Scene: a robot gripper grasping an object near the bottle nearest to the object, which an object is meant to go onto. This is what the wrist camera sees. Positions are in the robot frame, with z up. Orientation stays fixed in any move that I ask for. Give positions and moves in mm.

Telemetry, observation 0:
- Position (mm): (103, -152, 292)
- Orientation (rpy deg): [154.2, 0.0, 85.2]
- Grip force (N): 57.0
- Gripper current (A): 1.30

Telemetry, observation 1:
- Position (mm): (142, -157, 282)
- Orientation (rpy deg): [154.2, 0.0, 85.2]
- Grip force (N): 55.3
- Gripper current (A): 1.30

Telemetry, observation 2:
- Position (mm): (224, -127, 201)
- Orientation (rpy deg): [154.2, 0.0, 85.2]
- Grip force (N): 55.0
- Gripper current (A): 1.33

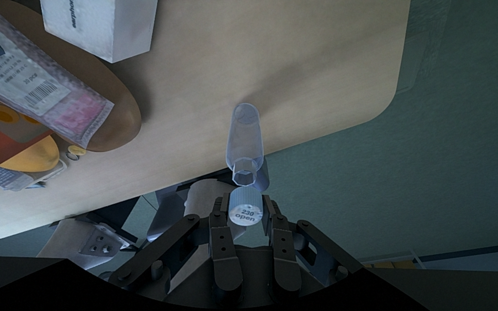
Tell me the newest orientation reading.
[154.2, 0.0, 85.2]
